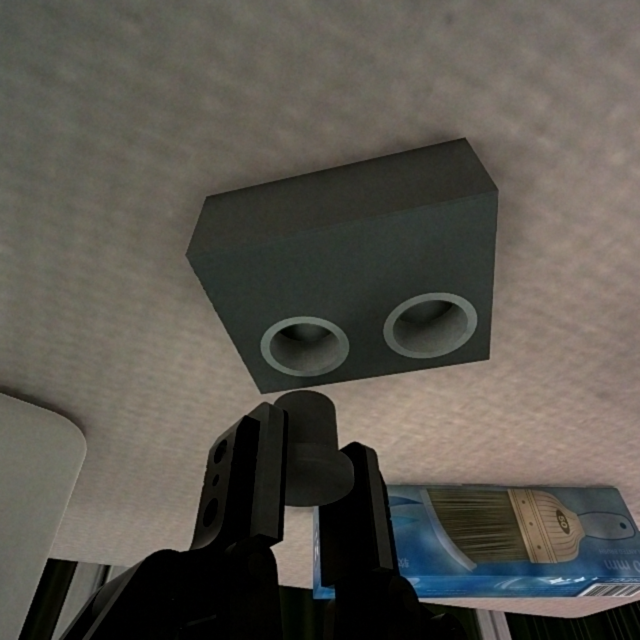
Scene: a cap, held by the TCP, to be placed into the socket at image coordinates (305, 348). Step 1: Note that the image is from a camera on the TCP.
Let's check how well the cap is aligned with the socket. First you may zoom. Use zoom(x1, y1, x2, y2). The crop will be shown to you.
zoom(160, 290, 430, 560)
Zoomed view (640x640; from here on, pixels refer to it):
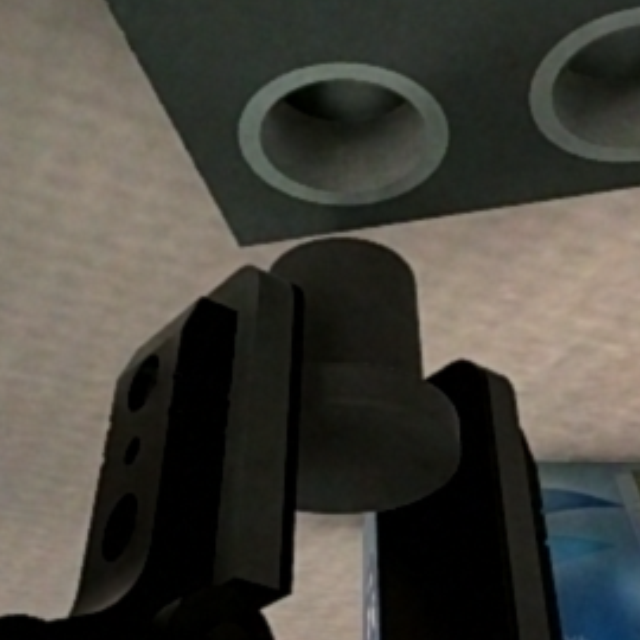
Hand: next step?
Shift the cap 15.5 mm toward the camera. Then slide it straight in.
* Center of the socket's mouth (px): (343, 138)
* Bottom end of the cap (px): (340, 277)
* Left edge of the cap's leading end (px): (265, 277)
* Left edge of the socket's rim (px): (259, 137)
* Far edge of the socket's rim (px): (342, 192)
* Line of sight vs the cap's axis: 55.2 deg
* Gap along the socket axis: 12.4 mm
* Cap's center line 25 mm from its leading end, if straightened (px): (337, 445)
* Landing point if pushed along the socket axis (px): (342, 208)
